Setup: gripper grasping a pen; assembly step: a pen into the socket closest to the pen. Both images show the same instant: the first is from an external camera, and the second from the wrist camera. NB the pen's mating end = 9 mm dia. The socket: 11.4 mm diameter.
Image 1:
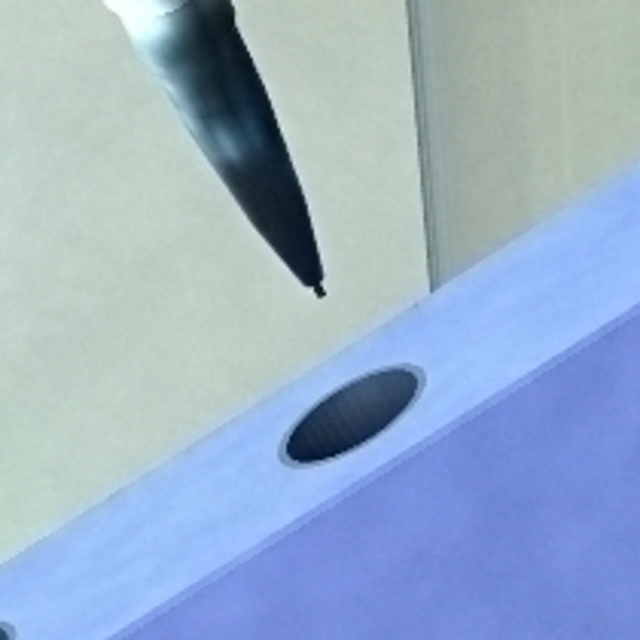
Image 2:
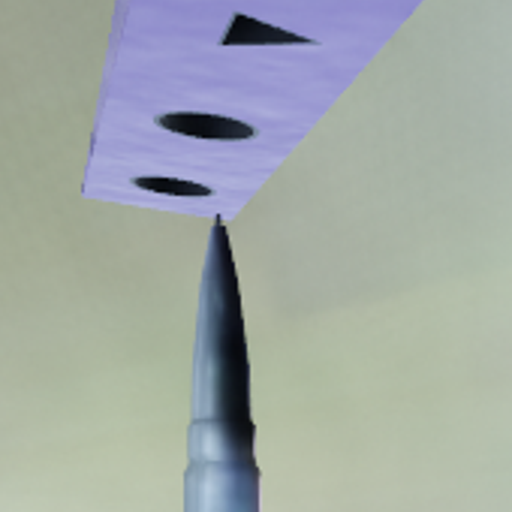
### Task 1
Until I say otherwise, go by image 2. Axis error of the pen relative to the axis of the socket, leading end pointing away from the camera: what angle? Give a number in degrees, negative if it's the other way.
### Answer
3
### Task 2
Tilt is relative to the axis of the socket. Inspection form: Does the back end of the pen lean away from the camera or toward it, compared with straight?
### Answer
The back end leans 3° toward the camera.
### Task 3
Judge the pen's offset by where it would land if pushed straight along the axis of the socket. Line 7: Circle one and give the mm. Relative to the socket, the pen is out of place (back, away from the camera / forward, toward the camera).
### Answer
Forward, toward the camera, 2.4 mm
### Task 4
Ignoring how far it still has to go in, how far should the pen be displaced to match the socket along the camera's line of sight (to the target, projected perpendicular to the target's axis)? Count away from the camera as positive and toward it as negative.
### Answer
+2.4 mm
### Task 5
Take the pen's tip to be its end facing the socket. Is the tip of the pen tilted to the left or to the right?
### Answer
The tip is tilted to the left.
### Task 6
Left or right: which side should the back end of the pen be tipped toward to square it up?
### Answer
Left
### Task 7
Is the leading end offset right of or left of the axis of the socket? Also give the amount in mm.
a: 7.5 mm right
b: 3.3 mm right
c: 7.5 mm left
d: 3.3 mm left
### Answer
b
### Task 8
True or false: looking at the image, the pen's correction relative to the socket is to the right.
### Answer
False
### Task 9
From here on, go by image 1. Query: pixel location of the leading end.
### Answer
(321, 295)
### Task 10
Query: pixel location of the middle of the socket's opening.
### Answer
(351, 415)
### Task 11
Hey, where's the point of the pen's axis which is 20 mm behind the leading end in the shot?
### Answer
(214, 85)
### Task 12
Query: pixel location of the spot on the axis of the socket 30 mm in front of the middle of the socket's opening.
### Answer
(149, 90)
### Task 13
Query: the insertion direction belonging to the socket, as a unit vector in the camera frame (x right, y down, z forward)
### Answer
[0.50, 0.79, 0.35]
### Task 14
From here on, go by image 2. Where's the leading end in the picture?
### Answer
(218, 214)
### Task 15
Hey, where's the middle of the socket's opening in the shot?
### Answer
(206, 126)
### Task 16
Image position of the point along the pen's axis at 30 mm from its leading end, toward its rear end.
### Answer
(221, 467)
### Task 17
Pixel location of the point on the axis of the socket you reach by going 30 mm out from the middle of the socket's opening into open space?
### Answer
(159, 375)
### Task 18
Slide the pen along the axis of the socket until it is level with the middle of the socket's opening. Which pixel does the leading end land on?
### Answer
(235, 125)
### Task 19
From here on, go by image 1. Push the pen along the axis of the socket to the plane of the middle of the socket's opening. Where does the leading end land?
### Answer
(391, 408)
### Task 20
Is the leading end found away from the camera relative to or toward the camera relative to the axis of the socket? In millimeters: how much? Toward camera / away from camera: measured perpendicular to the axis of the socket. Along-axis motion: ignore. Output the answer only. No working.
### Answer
Toward, 3.0 mm
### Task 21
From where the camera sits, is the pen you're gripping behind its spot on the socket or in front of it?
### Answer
In front
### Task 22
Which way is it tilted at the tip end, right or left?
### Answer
left
